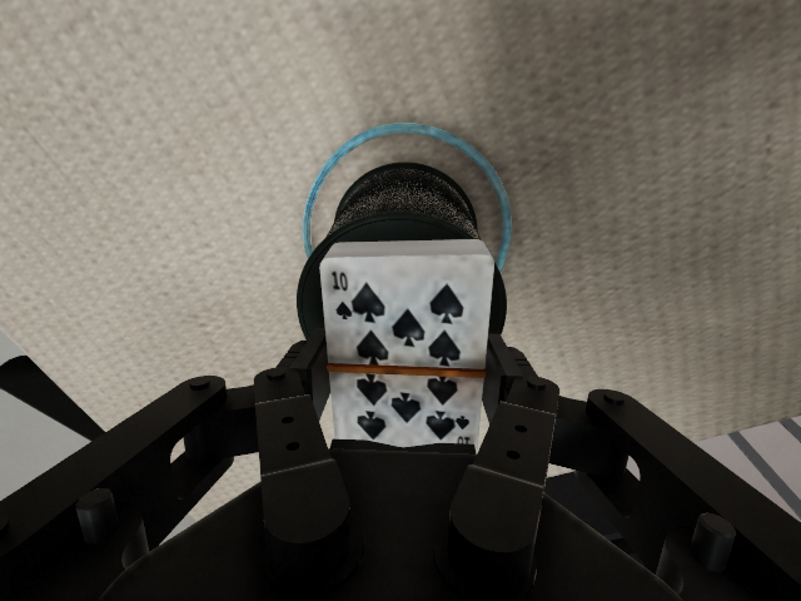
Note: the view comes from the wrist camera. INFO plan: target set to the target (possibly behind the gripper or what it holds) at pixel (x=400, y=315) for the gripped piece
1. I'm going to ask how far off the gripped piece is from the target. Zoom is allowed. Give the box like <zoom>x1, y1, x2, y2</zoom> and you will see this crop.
<zoom>190, 60, 610, 480</zoom>
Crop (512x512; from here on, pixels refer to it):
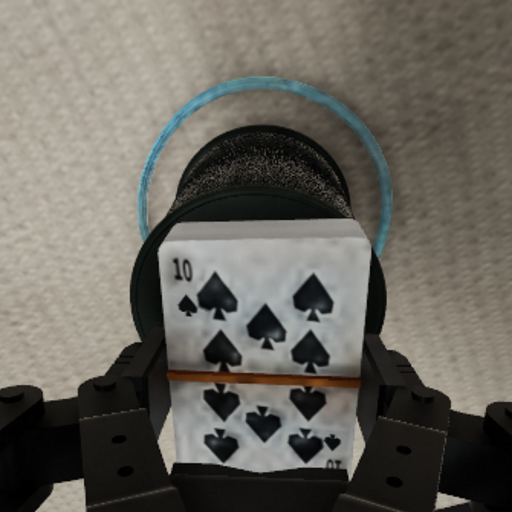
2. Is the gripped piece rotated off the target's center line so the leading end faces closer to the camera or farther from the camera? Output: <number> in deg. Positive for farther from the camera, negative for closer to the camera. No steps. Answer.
5
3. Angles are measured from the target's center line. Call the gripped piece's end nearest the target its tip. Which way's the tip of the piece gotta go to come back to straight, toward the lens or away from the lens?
Toward
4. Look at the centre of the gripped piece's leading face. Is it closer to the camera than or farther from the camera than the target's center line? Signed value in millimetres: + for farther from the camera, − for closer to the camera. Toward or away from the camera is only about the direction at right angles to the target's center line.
7.5
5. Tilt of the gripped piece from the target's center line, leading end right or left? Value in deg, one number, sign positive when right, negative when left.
0
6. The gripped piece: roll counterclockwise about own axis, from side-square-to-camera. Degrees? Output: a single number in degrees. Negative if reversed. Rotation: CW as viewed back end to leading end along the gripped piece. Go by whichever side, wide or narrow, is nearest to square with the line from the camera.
3
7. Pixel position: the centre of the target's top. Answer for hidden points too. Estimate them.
(256, 312)
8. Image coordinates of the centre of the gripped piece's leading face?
(265, 347)
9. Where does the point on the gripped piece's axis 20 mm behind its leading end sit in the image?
(264, 382)
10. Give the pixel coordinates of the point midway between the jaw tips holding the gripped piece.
(264, 363)
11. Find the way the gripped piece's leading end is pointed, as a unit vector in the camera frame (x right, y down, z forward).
[0.04, -0.40, 0.91]
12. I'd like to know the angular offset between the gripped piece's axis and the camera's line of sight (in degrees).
30°
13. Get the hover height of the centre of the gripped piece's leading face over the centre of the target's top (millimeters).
9.0 mm
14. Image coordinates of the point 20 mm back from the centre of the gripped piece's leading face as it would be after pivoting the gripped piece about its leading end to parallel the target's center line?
(263, 387)
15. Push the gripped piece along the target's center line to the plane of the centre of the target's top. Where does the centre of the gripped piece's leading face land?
(266, 331)
